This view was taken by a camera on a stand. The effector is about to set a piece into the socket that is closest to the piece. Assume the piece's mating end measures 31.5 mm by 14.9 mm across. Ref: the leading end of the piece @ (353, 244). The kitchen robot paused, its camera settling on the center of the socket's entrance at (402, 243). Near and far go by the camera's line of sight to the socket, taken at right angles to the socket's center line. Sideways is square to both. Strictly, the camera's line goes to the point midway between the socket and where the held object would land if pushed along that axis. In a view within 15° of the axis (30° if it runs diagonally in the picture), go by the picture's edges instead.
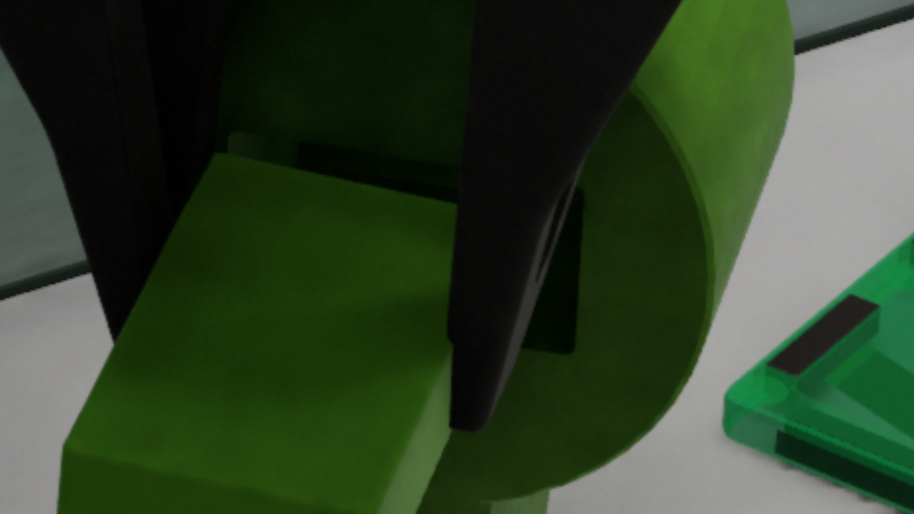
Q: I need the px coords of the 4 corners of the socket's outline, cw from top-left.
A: (227, 129), (584, 186), (575, 356), (225, 298)
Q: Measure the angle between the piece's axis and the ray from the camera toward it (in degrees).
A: 32
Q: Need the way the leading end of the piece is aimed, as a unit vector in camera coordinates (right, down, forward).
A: [0.22, -0.45, 0.86]
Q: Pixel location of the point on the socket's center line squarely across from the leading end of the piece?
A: (380, 288)
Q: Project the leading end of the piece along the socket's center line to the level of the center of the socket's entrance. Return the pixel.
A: (375, 200)
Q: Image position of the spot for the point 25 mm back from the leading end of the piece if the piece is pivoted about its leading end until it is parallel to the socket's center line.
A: (285, 379)
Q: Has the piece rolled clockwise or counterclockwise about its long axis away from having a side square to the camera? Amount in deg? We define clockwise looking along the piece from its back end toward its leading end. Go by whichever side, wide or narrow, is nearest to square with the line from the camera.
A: 20 deg counterclockwise
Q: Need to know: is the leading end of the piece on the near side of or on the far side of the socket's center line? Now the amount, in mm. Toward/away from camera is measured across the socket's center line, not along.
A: 3.4 mm to the near side
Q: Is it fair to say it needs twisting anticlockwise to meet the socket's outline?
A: Yes
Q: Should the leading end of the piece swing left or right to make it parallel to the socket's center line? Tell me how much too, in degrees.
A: 1 deg left
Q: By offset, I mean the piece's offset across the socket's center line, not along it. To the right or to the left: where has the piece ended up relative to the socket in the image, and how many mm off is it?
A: To the left, 4.4 mm
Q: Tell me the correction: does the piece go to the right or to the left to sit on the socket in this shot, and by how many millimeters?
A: To the right, 4.4 millimeters
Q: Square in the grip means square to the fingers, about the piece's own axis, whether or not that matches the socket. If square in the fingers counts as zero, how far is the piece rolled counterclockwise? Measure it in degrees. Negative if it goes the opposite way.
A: -1
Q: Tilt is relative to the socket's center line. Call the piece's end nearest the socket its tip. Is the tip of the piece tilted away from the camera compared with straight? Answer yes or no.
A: yes
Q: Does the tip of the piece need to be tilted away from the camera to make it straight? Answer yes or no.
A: no
